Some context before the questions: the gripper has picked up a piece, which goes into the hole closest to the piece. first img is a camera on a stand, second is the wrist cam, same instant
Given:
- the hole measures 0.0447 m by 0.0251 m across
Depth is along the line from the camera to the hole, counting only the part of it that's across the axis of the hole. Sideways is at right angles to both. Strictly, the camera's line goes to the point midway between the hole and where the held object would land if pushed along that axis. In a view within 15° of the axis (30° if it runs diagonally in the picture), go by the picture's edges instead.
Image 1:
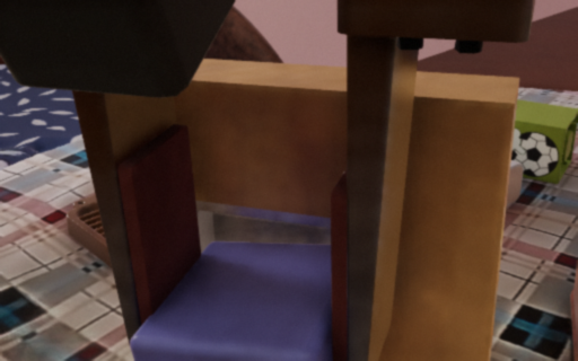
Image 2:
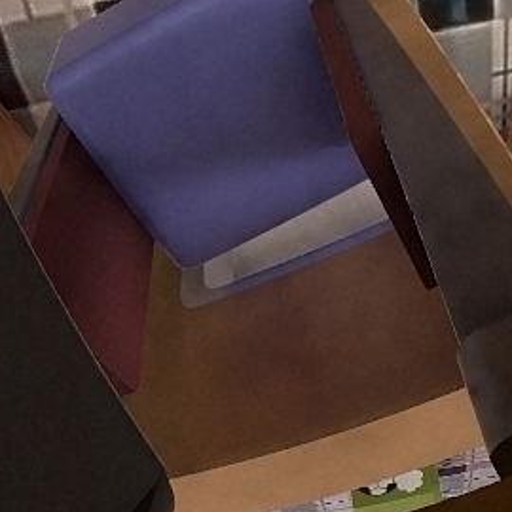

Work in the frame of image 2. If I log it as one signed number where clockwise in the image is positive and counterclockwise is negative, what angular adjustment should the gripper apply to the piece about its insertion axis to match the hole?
7°
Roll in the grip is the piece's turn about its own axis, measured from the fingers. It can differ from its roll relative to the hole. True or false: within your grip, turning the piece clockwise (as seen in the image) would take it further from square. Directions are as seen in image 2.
False
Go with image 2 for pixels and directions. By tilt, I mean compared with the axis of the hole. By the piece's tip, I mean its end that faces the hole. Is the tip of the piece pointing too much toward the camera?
Yes
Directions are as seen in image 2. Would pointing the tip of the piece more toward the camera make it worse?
Yes
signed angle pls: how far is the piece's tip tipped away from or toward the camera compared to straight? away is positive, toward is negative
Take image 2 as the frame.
-2°
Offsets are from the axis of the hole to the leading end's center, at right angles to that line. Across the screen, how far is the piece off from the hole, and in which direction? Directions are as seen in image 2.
5 mm to the left
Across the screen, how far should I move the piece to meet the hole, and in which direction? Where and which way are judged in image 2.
5 mm to the right
